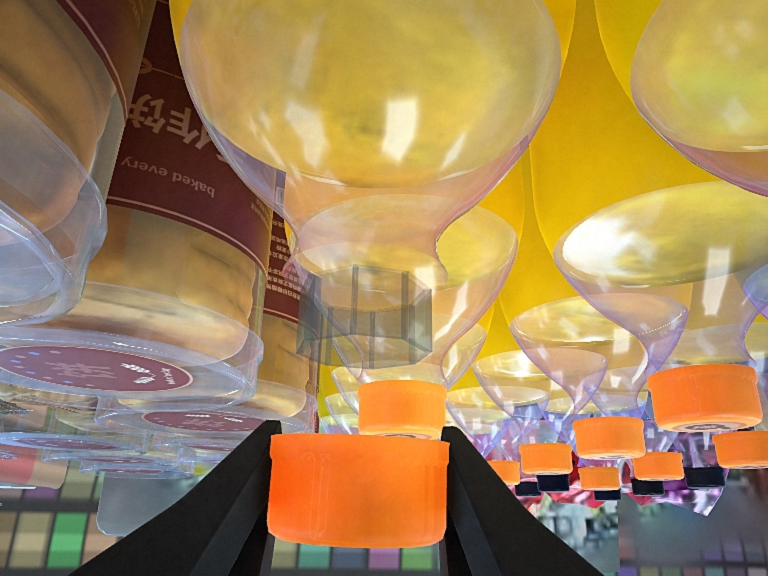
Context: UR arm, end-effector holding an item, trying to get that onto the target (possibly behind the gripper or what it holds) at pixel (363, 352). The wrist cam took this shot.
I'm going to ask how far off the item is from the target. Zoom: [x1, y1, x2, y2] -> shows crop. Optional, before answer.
[200, 230, 510, 540]
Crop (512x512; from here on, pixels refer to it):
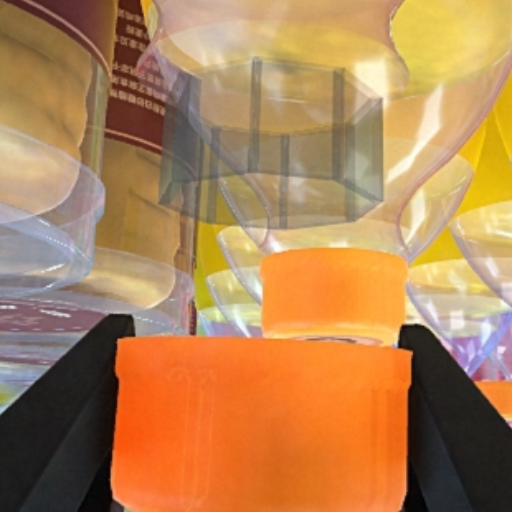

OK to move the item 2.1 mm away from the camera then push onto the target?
No. Tilt the item's tail end 4° towards the camera, pivoting on its leading end. Then make that move, and slide it straight on.

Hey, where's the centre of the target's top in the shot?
[269, 202]

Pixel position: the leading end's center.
[265, 347]

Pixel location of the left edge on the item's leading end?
[117, 341]

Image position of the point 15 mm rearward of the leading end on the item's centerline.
[258, 498]

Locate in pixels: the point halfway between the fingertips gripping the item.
[266, 359]

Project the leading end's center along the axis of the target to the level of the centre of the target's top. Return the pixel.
[270, 197]
